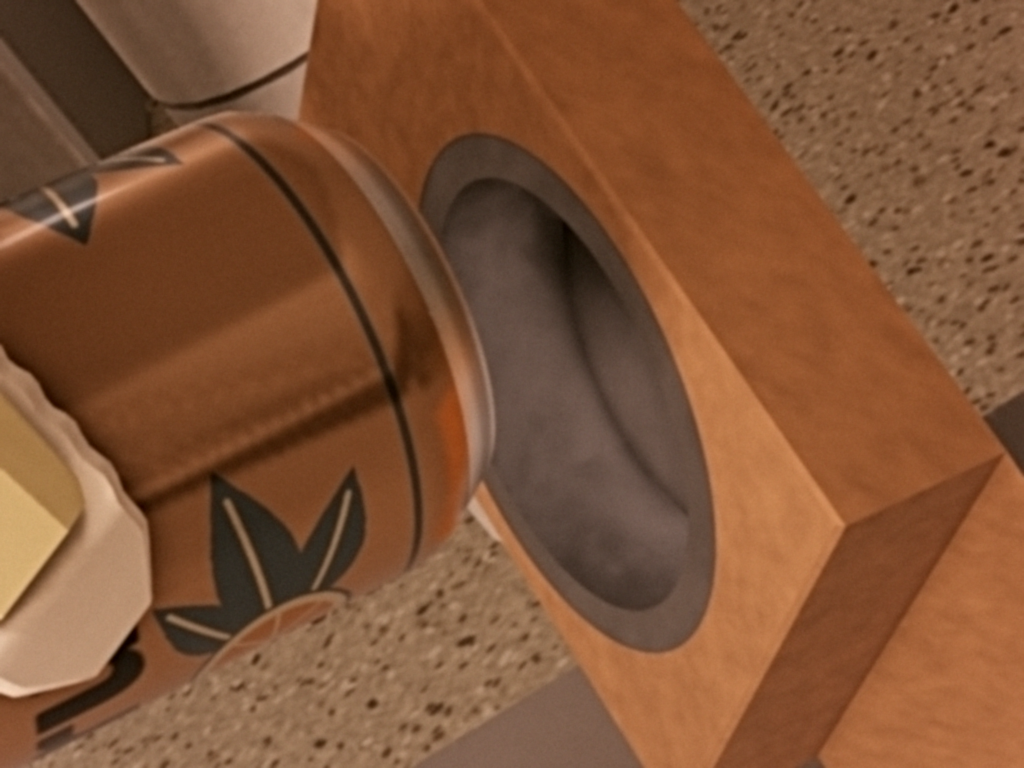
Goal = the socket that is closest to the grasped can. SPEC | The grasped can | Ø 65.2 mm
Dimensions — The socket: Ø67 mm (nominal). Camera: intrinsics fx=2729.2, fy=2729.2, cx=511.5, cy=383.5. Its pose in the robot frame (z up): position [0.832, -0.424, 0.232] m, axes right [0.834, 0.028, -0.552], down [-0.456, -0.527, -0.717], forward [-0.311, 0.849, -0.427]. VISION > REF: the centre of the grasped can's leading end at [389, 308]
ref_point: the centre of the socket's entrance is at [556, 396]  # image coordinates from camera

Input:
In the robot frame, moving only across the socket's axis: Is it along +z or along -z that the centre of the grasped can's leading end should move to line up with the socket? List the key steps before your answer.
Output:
Move down in the image ≈ 20.2 mm, along [-0.11, -0.47, -0.88]
Move farther from the camera ≈ 22.3 mm, along [-0.66, 0.70, -0.29]
z: 20.2 × -0.88 + 22.3 × -0.29 = -24.2 mm
So: -z
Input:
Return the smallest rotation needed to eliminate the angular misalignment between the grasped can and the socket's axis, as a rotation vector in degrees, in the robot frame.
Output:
[-2, 2, -1]
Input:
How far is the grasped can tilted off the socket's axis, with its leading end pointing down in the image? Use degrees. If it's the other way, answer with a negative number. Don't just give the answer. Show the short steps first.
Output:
Leading end at [389, 308]
30 mm back along its center line: [192, 398]
If it were straight, that would be at [187, 387]
The difference has a component of 12.3 px down in the image
At about 7.75 px/mm, that's 12.3 / 7.75 = 1.6 mm
Its rear end leans asin(1.6 / 30) = 3° that way, so its leading end points up in the image
So: -3
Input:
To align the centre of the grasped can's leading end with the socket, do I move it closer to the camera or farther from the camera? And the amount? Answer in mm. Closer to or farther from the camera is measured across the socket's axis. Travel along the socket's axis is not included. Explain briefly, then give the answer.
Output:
Leading end at [389, 308], socket at [556, 396]
Gap along the axis ≈ 27.7 mm
Pushed straight in, it lands at [564, 239]
Its miss has a component of 65.7 px closer to the camera
Scale that way ≈ 2.95 px/mm
Offset = 65.7 / 2.95 = 22.3 mm
So: 22.3 mm farther
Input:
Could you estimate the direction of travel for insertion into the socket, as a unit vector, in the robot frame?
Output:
[0.75, 0.54, -0.38]
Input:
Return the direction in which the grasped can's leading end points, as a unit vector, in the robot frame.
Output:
[0.75, 0.56, -0.34]
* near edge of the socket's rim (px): [653, 364]
